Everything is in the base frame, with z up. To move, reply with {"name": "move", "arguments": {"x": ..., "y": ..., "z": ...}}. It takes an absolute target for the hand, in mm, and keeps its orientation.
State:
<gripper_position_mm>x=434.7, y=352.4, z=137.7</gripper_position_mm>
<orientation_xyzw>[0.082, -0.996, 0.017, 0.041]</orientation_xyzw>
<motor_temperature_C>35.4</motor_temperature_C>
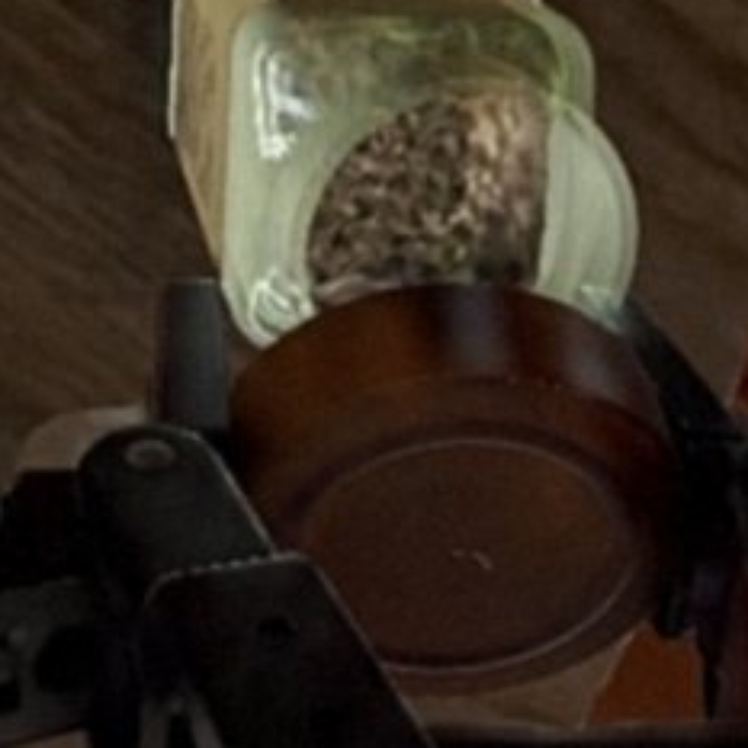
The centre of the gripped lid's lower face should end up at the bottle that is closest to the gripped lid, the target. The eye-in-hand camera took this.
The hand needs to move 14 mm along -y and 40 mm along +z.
{"name": "move", "arguments": {"x": 434.7, "y": 338.4, "z": 177.7}}
